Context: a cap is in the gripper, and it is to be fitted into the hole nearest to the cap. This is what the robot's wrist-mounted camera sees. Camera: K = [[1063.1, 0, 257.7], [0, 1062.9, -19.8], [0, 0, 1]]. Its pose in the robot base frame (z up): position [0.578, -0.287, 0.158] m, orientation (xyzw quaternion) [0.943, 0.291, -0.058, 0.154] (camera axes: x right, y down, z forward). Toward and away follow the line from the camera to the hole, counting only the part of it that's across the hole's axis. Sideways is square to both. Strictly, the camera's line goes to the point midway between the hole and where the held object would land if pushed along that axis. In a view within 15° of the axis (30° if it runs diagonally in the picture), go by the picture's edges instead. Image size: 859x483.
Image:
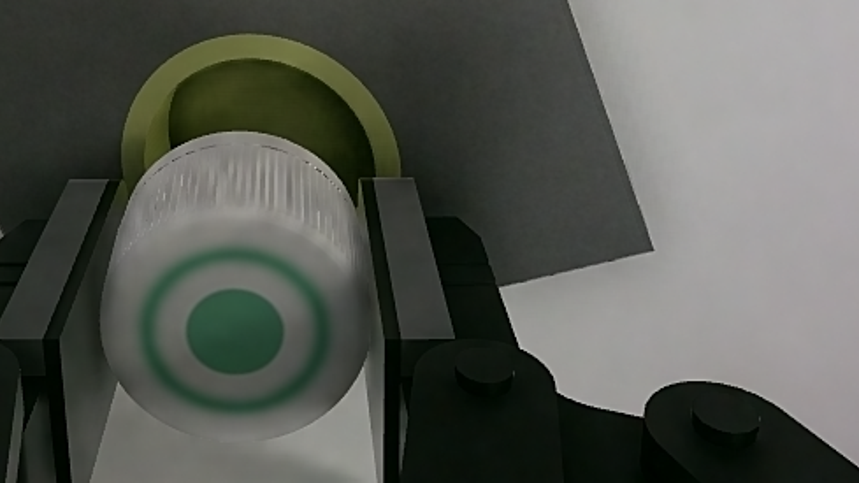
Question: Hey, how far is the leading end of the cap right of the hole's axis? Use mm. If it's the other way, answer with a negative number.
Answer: 1.7
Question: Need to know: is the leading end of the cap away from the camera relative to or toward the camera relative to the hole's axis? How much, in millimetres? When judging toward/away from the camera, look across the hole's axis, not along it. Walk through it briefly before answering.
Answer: Leading end at [240, 239], hole at [257, 170]
Gap along the axis ≈ 12.7 mm
Pushed straight in, it lands at [260, 194]
Its miss has a component of 20.4 px away from the camera
Scale that way ≈ 6.51 px/mm
Offset = 20.4 / 6.51 = 3.1 mm
So: Away, 3.1 mm
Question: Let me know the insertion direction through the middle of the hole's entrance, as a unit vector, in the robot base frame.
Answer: [0.00, 0.00, -1.00]
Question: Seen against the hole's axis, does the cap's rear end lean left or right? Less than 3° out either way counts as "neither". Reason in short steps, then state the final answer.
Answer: Leading end at [240, 239]
10 mm back along its center line: [237, 283]
If it were straight, that would be at [222, 280]
The difference has a component of 15.1 px right
At about 8.55 px/mm, that's 15.1 / 8.55 = 1.8 mm
Its rear end leans asin(1.8 / 10) = 10° that way, so its leading end points left
So: Right
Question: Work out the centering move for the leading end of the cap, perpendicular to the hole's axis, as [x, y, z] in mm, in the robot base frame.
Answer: [-2.3, 2.8, 0.0]
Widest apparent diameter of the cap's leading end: 237 px
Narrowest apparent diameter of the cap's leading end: 210 px
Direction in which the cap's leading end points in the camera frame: [0.02, -0.29, 0.96]
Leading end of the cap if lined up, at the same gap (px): [237, 213]
